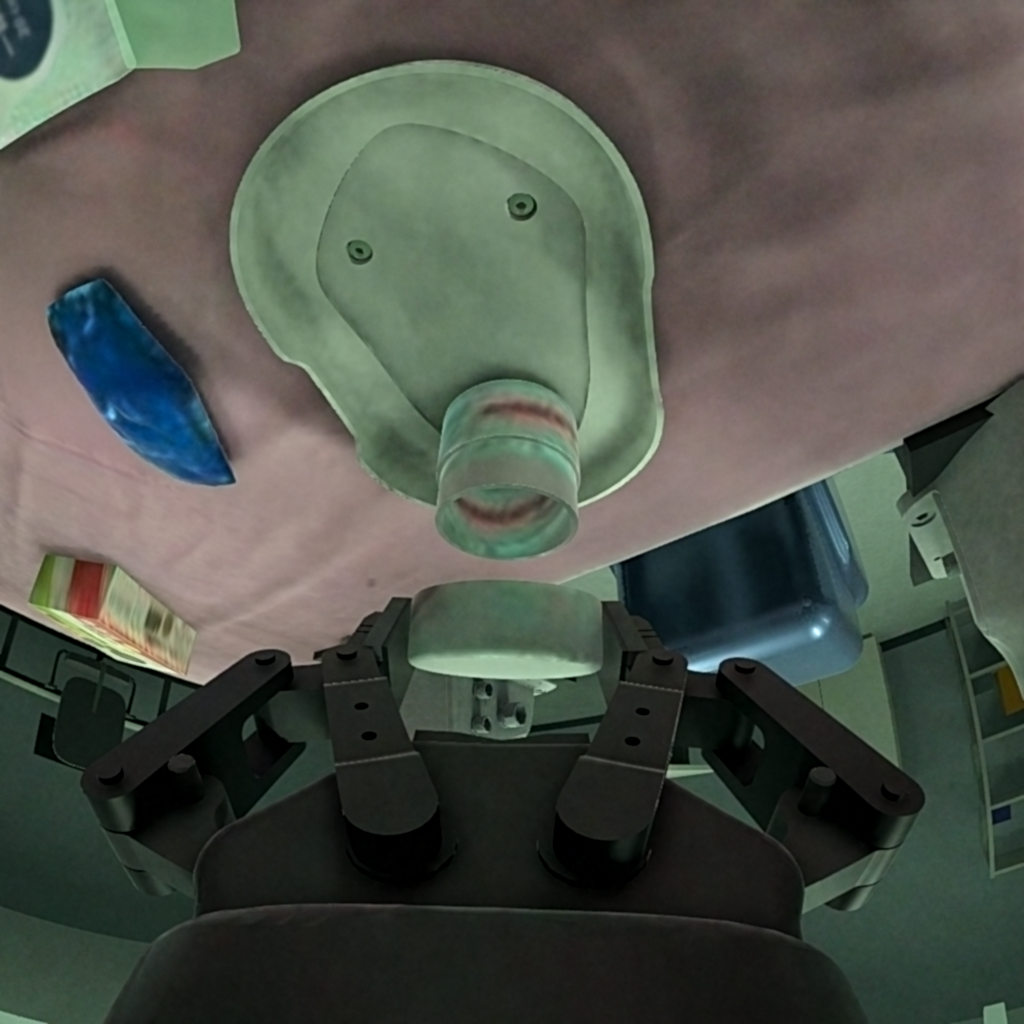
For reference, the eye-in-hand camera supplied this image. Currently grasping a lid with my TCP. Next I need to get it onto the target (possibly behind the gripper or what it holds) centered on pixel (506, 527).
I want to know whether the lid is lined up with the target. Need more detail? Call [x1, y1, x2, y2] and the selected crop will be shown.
[330, 430, 670, 770]
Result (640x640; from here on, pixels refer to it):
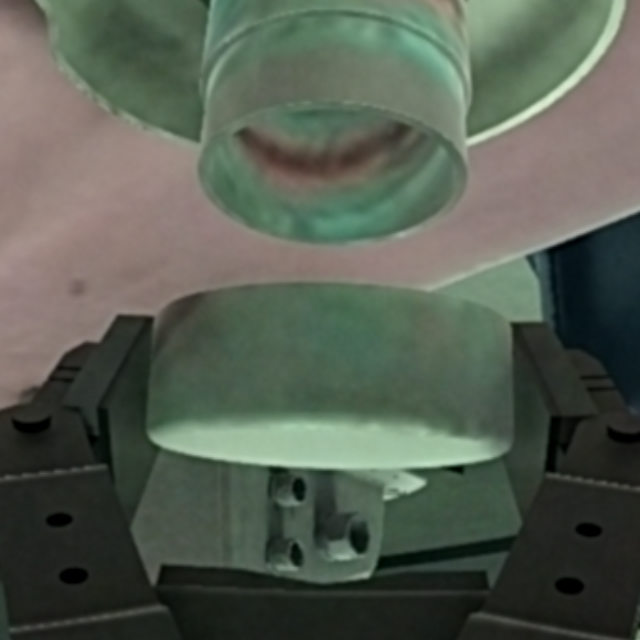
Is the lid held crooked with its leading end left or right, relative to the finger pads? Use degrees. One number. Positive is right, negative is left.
1
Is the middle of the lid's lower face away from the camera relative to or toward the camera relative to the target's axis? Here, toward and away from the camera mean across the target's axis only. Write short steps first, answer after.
Leading end at [332, 331], target at [332, 183]
Gap along the axis ≈ 25.9 mm
Pushed straight on, it lands at [336, 189]
Its miss has a component of 5.8 px away from the camera
Scale that way ≈ 3.06 px/mm
Offset = 5.8 / 3.06 = 1.9 mm
Final answer: Away
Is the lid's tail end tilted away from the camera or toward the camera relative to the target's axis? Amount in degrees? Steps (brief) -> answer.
Leading end at [332, 331]
10 mm back along its center line: [331, 393]
If it were straight, that would be at [331, 391]
The difference has a component of 3.2 px away from the camera
At about 2.08 px/mm, that's 3.2 / 2.08 = 1.5 mm
Its tail end leans asin(1.5 / 10) = 9° that way, so its leading end points toward the camera
Final answer: Away, 9°
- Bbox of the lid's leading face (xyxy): [154, 280, 510, 366]
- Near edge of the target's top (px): [334, 102]
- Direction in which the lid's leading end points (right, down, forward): [0.03, -0.91, 0.41]
